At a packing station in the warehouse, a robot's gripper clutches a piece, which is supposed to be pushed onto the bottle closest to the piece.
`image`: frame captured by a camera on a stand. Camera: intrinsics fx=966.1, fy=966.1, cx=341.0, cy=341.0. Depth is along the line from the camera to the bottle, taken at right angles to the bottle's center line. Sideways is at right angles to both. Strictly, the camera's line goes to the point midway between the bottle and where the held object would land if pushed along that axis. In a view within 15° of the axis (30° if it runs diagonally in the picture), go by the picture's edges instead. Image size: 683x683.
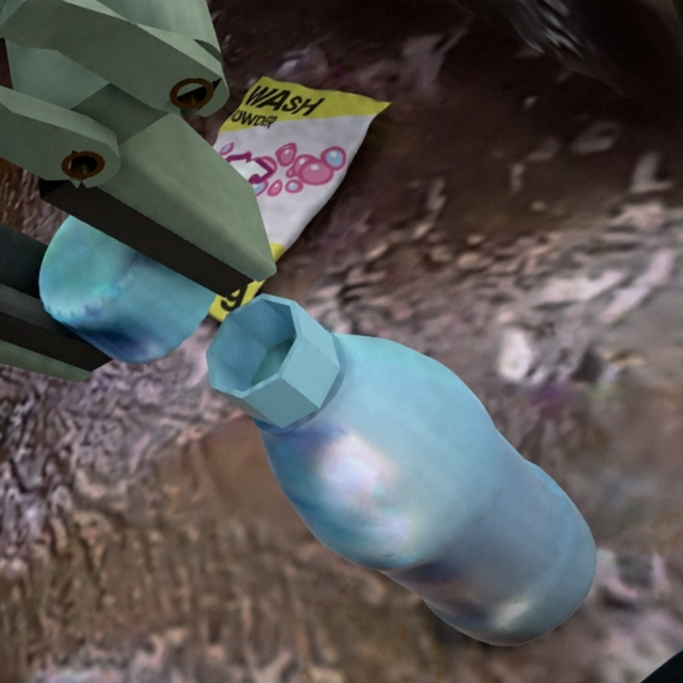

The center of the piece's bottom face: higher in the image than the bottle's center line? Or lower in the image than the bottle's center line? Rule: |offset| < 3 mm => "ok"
lower

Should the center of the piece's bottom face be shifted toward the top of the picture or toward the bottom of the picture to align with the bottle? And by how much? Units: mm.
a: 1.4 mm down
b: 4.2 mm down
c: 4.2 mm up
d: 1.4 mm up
c

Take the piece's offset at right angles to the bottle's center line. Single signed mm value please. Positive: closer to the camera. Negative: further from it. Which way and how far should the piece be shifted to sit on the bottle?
2.9

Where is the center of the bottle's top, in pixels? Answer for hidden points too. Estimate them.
(252, 344)

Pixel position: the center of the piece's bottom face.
(161, 296)

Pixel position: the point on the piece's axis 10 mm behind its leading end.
(128, 271)

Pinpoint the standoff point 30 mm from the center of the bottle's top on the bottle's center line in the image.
(166, 273)

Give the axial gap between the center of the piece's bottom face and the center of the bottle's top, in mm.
25.3

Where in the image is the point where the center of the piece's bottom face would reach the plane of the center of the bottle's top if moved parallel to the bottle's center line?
(233, 353)
